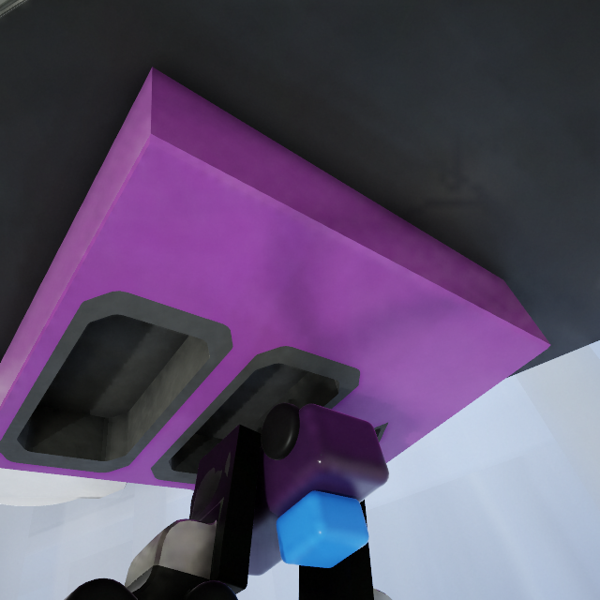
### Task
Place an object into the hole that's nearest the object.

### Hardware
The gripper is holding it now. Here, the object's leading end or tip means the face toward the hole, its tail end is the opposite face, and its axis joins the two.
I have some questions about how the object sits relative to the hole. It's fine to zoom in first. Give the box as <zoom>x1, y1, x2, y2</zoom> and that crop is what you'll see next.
<zoom>80, 250, 410, 580</zoom>
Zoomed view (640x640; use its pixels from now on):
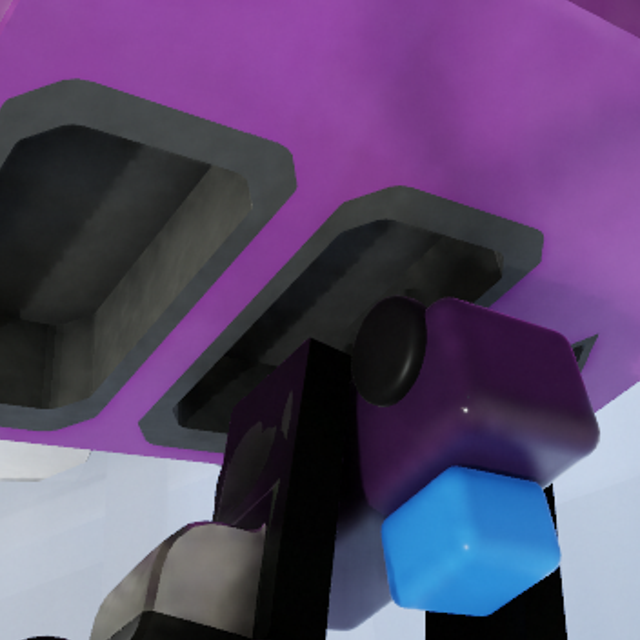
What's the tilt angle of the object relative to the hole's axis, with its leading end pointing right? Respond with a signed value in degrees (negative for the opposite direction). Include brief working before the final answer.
Leading end at (379,395)
30 mm back along its center line: (414,606)
If it were straight, that would be at (418,611)
The difference has a component of 3.0 px left
At about 7.98 px/mm, that's 3.0 / 7.98 = 0.4 mm
Its tail end leans asin(0.4 / 30) = 1° that way, so its leading end points right
=> 1
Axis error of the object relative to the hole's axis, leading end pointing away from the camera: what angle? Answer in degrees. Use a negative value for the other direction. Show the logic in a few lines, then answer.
If it were straight, the object would be seen about 63° from end-on
It's seen about 59° from end-on
Its tail end leans 63 - 59 = 4° towards the camera, so its leading end points away from the camera
=> 4
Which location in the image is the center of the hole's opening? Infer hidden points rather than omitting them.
(332,345)
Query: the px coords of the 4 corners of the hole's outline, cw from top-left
(361,210), (523,259), (311,445), (157,424)
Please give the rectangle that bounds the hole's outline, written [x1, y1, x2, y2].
[157, 210, 523, 445]
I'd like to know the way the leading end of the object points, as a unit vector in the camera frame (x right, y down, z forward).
[-0.19, -0.65, 0.74]
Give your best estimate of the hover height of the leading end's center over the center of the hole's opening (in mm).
9.5 mm
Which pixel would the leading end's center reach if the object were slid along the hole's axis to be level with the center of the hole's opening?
(369,339)
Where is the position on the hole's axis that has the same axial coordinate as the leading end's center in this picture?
(341,401)
